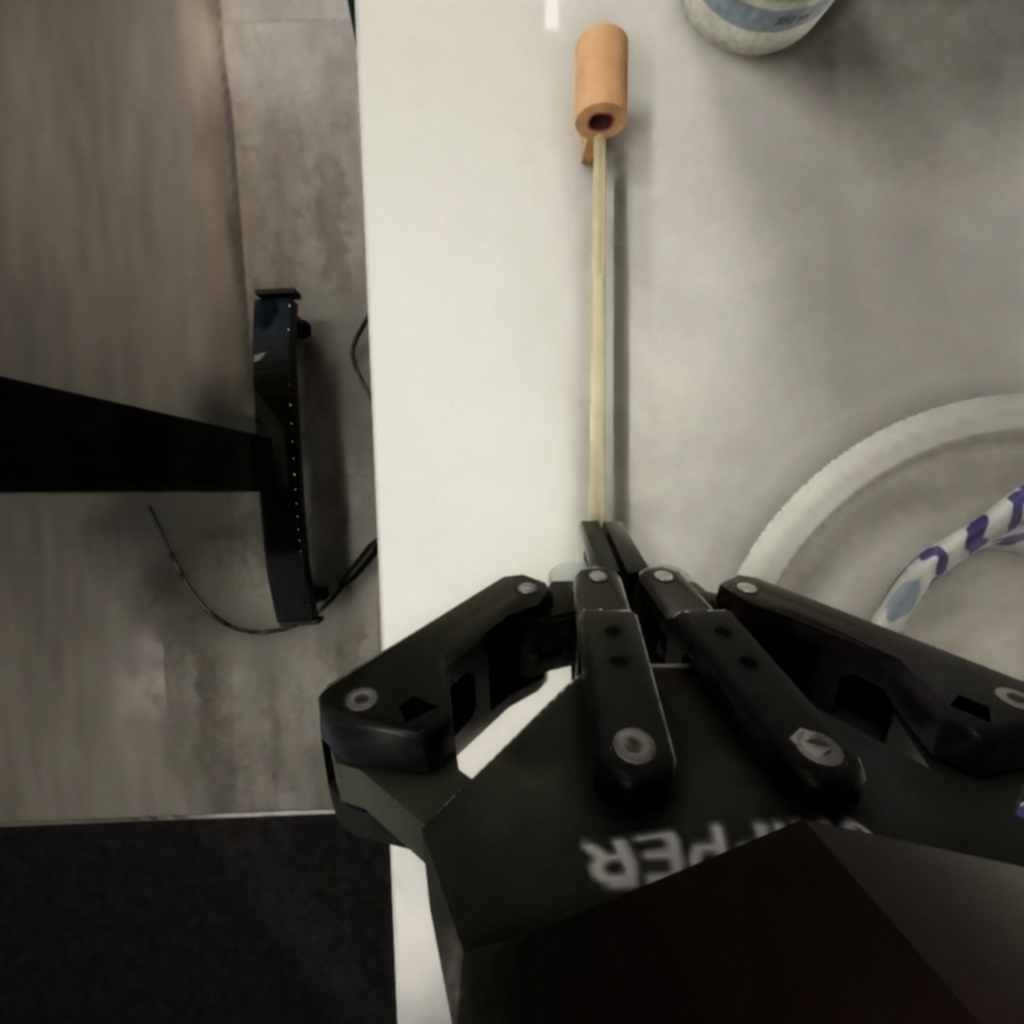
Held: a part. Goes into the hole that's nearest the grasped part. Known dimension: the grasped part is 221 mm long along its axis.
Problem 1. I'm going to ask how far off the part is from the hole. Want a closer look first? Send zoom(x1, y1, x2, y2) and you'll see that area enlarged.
zoom(530, 90, 650, 210)
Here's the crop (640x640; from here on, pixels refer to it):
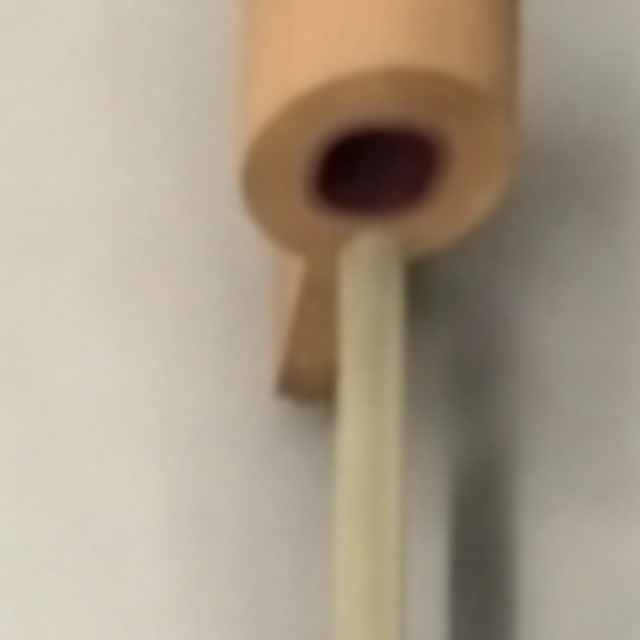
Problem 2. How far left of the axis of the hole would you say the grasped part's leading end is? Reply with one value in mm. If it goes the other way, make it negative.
+0.2
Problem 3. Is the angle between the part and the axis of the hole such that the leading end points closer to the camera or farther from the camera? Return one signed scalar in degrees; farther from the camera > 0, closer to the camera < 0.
+2
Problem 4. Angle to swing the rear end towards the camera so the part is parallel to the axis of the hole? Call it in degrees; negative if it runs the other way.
-2
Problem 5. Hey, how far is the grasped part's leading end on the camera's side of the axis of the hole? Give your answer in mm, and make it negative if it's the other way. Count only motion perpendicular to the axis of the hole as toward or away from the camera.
-3.4
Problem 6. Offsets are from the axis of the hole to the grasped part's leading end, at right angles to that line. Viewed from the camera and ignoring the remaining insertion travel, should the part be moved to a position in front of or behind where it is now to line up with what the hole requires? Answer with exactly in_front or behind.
in_front
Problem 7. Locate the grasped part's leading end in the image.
(373, 246)
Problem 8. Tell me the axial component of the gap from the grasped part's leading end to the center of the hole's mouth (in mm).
2.2
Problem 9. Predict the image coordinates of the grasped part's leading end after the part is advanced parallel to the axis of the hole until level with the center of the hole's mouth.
(373, 210)
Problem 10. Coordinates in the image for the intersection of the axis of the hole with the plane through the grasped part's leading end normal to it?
(376, 207)
